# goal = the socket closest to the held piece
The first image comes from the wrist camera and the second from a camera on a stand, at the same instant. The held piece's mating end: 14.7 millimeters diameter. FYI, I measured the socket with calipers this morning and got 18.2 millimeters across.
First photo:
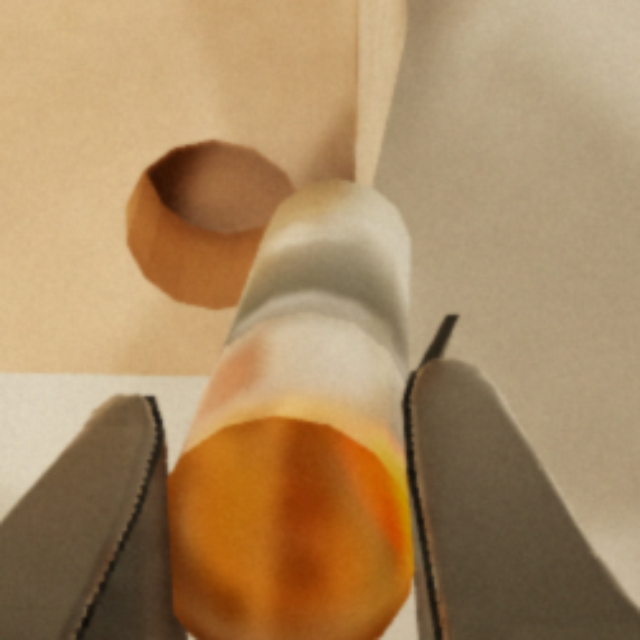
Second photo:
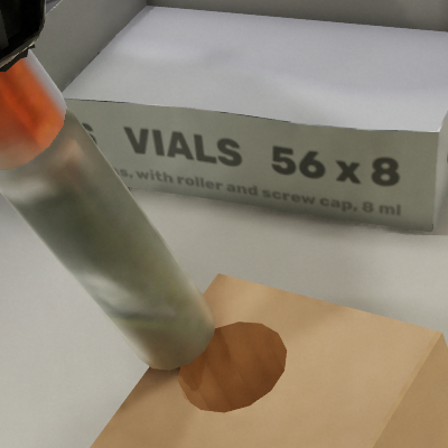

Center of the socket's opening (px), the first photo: (214, 226)
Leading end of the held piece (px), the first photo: (337, 249)
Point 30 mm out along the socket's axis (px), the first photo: (194, 348)
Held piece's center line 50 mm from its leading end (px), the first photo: (309, 397)
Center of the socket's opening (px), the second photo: (231, 365)
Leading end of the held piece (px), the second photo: (176, 334)
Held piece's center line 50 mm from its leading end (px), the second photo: (31, 145)
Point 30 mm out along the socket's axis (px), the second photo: (162, 234)
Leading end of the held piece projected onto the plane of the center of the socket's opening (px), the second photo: (179, 338)
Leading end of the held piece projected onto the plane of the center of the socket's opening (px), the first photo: (337, 245)
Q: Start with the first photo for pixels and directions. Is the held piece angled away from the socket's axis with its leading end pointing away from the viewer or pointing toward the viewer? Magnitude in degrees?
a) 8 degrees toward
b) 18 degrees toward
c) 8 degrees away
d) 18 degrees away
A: c
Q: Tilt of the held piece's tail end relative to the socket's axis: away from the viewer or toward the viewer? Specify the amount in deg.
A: Toward, 8 degrees
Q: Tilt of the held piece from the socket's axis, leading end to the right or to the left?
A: Right
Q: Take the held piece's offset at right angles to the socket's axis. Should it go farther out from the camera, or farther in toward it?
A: Farther in toward the camera, 1 mm.
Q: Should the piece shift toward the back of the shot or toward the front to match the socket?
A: Toward the front
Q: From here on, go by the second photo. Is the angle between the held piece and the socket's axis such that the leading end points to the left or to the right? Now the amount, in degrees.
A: Right, 5 degrees
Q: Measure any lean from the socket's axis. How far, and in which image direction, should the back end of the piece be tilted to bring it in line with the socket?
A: 5° to the right
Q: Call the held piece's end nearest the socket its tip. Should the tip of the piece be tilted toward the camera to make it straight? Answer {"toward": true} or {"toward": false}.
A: {"toward": true}
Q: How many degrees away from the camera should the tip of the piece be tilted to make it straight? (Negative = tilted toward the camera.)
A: -7°
